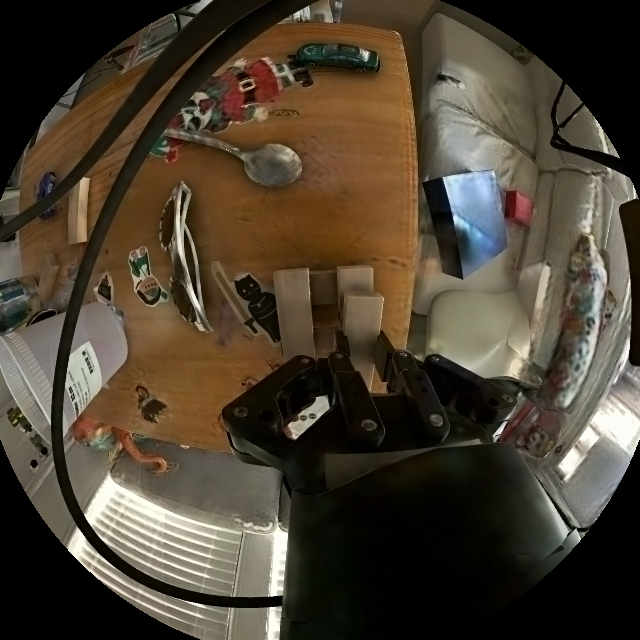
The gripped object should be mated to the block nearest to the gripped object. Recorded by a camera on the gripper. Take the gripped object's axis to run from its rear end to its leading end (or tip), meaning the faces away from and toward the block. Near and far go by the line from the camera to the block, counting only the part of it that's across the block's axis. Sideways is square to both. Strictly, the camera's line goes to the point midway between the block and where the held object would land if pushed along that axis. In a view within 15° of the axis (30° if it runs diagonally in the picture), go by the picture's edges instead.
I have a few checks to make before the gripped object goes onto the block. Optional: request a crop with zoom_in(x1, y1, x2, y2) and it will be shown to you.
zoom_in(230, 240, 430, 440)
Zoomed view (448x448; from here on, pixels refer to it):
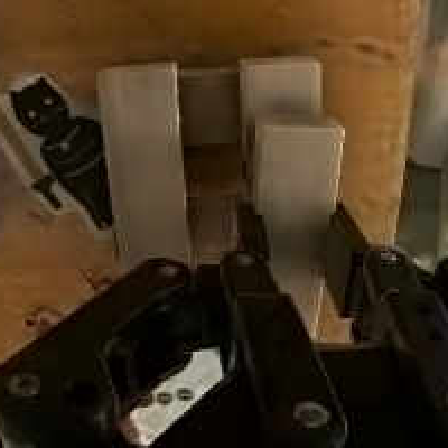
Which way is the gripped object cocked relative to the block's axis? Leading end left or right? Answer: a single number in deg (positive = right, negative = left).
1
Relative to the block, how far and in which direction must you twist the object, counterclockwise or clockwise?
Twist it 5° counterclockwise.
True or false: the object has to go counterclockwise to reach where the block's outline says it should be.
True.
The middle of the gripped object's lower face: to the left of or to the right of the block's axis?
left
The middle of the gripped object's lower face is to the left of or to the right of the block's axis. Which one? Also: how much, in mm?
left, 6.0 mm
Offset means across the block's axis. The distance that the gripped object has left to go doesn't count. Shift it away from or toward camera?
Toward
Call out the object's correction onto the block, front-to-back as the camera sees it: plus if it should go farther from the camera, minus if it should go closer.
-14.6 mm
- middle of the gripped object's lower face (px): (285, 224)
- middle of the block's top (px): (284, 177)
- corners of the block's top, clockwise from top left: (241, 64), (322, 61), (317, 273), (248, 278)
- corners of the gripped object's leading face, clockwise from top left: (256, 113), (332, 116), (307, 314), (241, 315)
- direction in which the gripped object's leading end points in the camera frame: [-0.01, -0.36, 0.93]
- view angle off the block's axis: 23 deg
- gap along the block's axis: 2.6 mm
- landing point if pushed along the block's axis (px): (283, 220)
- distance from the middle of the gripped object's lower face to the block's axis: 15.8 mm
